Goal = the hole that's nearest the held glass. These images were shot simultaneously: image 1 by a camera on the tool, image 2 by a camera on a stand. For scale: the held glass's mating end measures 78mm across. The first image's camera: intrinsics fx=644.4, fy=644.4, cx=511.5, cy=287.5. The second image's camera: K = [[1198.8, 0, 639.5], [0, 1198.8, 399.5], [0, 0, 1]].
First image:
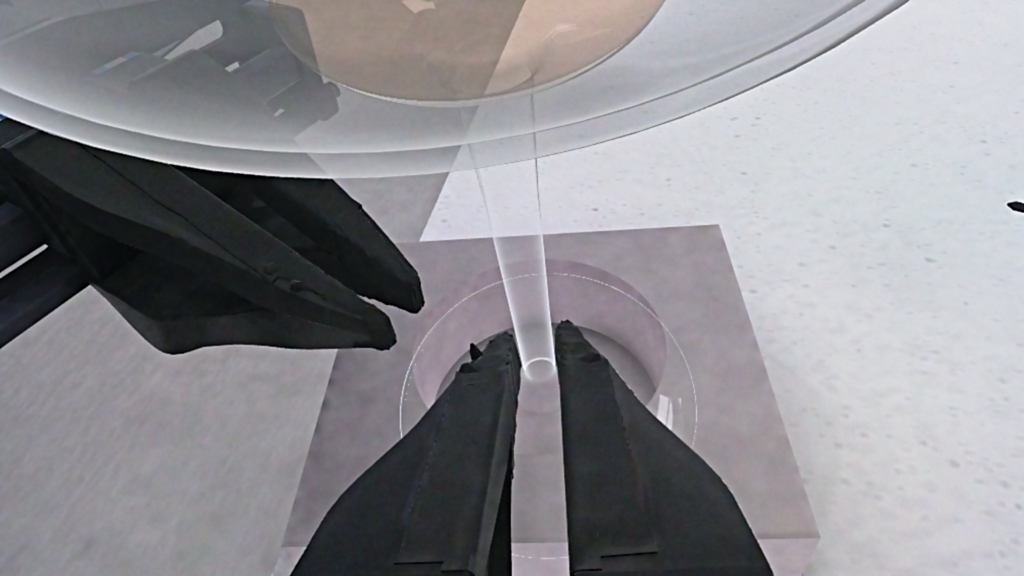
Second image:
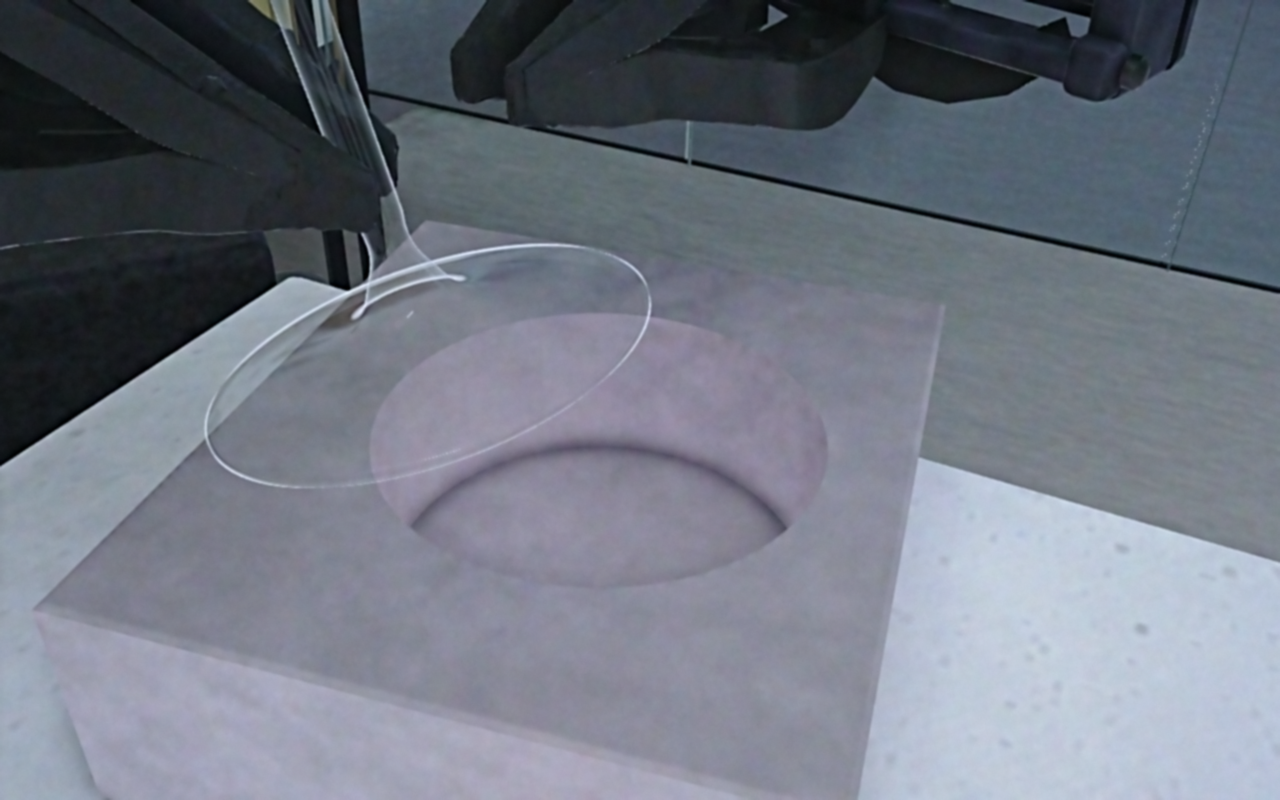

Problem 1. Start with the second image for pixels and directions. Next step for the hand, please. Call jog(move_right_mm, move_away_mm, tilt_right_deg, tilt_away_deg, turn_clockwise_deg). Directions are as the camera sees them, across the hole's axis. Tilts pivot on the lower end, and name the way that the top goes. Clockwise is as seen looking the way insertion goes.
jog(28.5, -9.0, 15, -6, 0)
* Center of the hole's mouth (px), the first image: (537, 343)
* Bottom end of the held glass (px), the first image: (545, 402)
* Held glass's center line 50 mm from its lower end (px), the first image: (533, 316)
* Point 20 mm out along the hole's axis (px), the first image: (532, 298)
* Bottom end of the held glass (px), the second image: (431, 357)
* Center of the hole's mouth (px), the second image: (600, 429)
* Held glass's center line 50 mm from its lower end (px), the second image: (325, 76)
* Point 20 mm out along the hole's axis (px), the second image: (601, 330)
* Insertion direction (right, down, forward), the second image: [-0.03, 0.82, 0.57]
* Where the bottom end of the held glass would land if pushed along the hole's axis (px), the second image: (436, 406)
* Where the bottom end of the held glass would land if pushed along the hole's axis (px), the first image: (547, 424)
